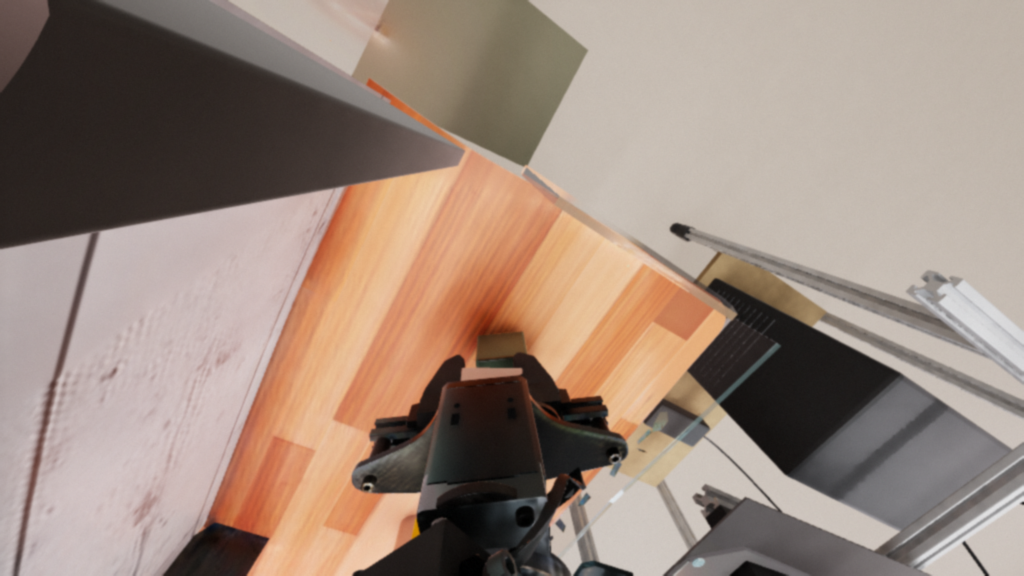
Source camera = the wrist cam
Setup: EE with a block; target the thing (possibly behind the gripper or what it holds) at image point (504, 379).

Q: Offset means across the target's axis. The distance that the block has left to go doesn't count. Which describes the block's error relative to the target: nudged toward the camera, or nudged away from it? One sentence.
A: It's nudged toward the camera.
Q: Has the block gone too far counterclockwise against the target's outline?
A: No
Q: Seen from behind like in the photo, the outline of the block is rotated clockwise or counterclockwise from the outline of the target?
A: clockwise
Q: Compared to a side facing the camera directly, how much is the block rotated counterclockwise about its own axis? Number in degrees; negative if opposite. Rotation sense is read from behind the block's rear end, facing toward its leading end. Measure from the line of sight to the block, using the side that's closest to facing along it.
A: -3
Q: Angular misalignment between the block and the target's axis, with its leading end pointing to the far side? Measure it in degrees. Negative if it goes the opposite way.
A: 0
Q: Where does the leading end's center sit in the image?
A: (491, 391)
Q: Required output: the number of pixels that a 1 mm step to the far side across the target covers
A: 1.4
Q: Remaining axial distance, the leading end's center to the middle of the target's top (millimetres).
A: 19.6 mm
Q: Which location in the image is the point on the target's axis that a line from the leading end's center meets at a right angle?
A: (505, 402)
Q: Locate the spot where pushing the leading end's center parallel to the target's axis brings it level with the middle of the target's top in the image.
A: (490, 368)
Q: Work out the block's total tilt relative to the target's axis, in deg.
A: 1 degree
